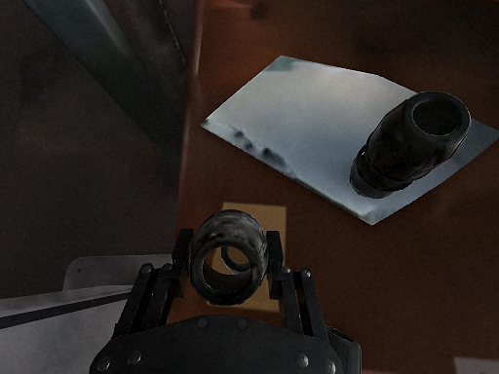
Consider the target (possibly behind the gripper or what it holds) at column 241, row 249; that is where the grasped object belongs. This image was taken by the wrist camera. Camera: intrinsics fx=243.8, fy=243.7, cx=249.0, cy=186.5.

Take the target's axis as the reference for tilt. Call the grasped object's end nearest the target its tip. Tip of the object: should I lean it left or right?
Right.
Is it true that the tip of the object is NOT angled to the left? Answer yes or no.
no
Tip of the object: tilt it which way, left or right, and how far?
9° to the right
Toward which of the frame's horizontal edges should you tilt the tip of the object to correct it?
Toward the bottom edge
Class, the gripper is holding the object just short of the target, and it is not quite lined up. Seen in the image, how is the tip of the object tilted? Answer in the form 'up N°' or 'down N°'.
up 19°
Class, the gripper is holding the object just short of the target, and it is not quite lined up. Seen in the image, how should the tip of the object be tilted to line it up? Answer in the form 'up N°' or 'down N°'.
down 19°
